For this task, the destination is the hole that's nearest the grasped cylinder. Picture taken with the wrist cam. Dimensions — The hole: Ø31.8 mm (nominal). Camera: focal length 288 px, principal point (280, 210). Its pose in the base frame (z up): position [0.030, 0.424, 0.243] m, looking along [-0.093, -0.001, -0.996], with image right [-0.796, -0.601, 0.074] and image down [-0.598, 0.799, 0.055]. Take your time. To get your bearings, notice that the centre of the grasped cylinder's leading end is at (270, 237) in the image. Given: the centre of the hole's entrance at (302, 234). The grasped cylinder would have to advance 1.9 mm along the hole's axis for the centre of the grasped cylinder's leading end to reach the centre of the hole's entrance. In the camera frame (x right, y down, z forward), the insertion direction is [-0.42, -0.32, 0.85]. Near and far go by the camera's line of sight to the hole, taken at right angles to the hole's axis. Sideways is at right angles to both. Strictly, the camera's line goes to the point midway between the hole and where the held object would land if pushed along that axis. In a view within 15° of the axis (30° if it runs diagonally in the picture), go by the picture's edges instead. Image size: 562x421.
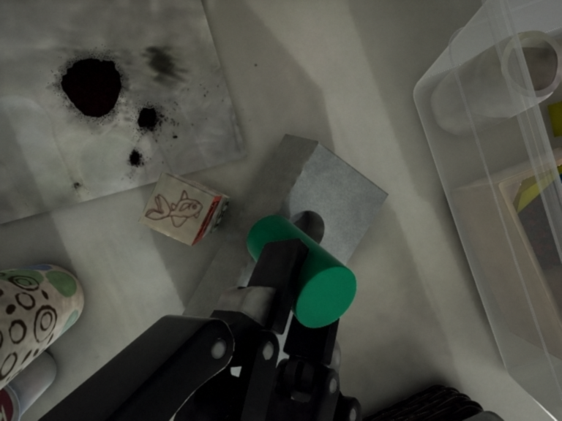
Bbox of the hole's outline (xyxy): [279, 210, 324, 257]
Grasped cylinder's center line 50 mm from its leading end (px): (313, 286)
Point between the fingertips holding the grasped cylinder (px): (306, 262)
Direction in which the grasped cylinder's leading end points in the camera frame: [-0.41, -0.34, 0.85]
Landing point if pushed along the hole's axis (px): (268, 236)
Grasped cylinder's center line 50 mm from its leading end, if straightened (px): (316, 285)

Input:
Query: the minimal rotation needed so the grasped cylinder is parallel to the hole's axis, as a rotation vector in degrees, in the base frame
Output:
[1, -1, 1]

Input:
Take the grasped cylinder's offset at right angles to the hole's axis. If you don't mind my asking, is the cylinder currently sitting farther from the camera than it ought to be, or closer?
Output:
closer

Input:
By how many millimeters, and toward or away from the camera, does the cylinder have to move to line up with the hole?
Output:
17.8 mm away from the camera.

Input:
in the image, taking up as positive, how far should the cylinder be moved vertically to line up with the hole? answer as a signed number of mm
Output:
+14.4 mm

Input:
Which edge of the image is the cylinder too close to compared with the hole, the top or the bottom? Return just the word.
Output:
bottom

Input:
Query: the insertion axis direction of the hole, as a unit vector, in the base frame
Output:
[0.45, -0.01, -0.89]

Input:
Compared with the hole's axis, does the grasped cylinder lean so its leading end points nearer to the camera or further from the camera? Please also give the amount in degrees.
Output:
0°

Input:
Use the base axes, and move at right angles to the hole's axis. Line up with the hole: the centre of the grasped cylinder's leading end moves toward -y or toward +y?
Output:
-y

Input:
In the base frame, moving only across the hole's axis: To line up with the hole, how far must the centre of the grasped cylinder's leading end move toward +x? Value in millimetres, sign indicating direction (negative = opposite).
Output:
-17.2
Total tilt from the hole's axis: 1°
